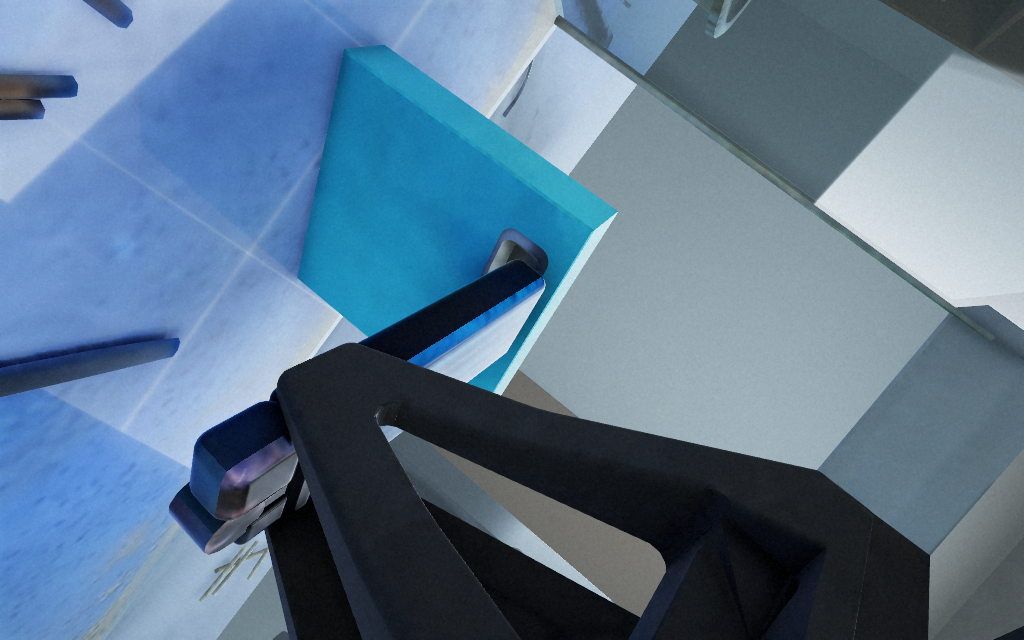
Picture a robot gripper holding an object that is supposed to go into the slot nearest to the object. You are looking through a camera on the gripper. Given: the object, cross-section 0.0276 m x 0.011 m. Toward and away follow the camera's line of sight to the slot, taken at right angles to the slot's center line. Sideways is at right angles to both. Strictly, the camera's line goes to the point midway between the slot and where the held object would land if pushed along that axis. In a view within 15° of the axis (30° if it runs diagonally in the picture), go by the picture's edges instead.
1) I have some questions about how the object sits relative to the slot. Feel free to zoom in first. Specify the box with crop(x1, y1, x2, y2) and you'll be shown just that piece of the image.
crop(120, 10, 750, 640)
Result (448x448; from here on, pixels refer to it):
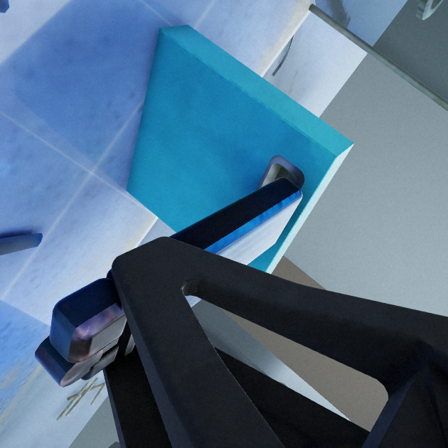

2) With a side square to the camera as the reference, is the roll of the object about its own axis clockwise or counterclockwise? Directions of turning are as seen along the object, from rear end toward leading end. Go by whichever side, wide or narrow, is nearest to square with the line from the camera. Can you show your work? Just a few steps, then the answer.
Across its leading end, its midline runs from [269, 201] to [290, 219]
Square to the camera, that would run from [271, 198] to [287, 222]
So it's rolled about 22° counterclockwise
So: counterclockwise

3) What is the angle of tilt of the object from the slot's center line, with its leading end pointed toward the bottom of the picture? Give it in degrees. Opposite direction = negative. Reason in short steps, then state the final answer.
Leading end at [279, 210]
50 mm back along its center line: [180, 274]
If it were straight, that would be at [186, 287]
The difference has a component of 13.1 px toward the top of the picture
At about 3.77 px/mm, that's 13.1 / 3.77 = 3.5 mm
Its rear end leans asin(3.5 / 50) = 4° that way, so its leading end points toward the bottom of the picture
So: 4

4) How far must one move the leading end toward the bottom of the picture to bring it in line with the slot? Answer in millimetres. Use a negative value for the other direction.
-4.8

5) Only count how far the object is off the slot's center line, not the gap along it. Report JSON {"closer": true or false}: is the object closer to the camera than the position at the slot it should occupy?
{"closer": true}

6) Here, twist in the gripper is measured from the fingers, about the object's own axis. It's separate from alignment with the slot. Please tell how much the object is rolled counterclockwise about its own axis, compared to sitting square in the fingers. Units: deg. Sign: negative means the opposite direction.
-3
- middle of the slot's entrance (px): [272, 199]
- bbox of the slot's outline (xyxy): [246, 159, 301, 234]
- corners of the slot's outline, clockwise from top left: [274, 159], [301, 180], [270, 234], [246, 215]
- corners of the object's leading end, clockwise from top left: [284, 173], [307, 191], [275, 243], [255, 226]
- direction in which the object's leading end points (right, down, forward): [0.52, -0.36, 0.77]
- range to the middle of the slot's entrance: 14.9 cm
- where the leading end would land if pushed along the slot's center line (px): [283, 207]
